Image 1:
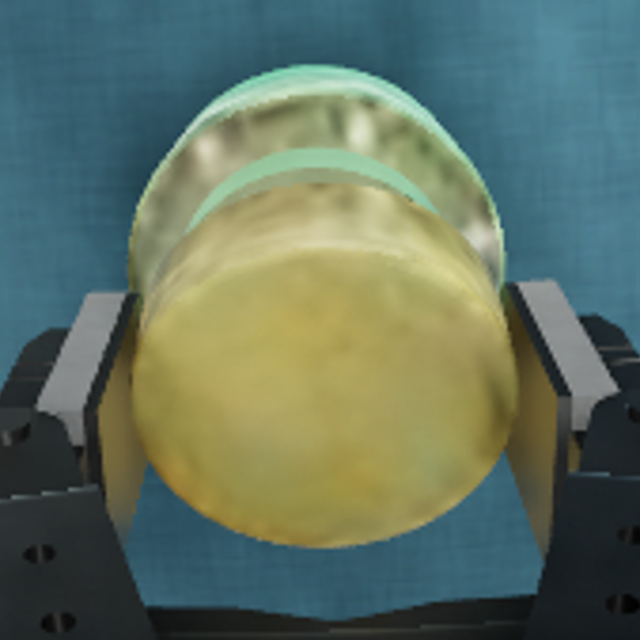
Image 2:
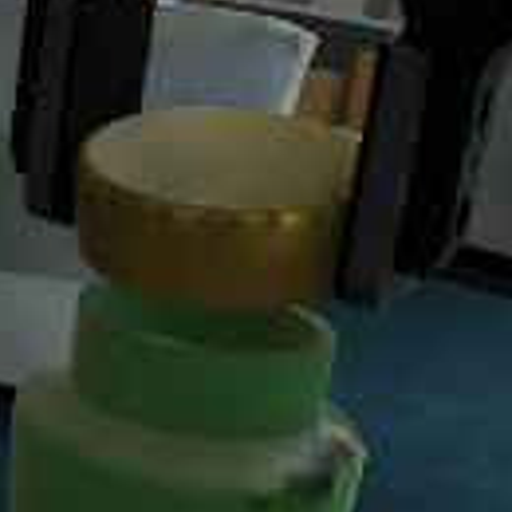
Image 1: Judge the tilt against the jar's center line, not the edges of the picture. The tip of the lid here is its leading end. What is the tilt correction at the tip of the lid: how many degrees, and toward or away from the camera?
15° away from the camera

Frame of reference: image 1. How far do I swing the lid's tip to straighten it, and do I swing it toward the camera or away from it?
15°, away from the camera

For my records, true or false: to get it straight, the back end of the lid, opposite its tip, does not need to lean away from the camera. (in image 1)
True
